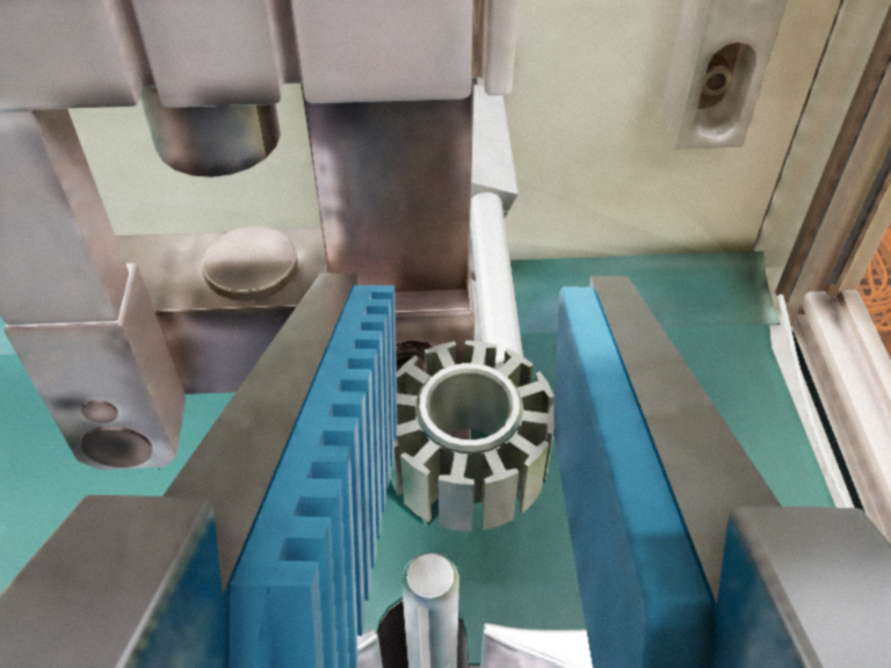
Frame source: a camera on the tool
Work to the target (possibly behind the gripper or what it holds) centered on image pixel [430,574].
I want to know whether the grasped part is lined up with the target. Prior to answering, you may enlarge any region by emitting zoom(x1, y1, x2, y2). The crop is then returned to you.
zoom(310, 378, 600, 668)
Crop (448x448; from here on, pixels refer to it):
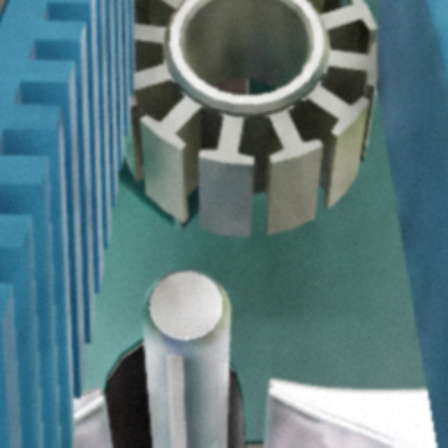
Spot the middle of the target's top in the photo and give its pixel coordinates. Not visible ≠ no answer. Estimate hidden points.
[186, 303]
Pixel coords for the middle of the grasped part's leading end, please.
[243, 130]
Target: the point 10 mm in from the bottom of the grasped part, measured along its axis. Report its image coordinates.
[246, 50]
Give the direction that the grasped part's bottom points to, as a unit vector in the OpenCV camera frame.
[0.00, 0.63, 0.78]
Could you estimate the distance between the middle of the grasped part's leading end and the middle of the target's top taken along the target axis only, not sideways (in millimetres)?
23.2 mm
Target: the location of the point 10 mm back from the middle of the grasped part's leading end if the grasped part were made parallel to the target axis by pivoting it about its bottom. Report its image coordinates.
[246, 47]
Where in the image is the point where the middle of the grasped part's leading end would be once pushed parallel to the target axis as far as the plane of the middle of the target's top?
[238, 281]
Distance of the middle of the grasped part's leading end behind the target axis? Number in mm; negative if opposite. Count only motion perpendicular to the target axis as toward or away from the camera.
+2.1
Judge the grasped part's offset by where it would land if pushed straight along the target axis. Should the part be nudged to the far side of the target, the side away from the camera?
No
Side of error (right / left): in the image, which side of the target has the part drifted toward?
Right
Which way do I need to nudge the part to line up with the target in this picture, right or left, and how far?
Left, 4.4 mm
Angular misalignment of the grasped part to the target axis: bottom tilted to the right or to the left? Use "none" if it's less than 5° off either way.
none
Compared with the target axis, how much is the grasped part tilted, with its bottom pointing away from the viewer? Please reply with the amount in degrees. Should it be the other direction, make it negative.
+1
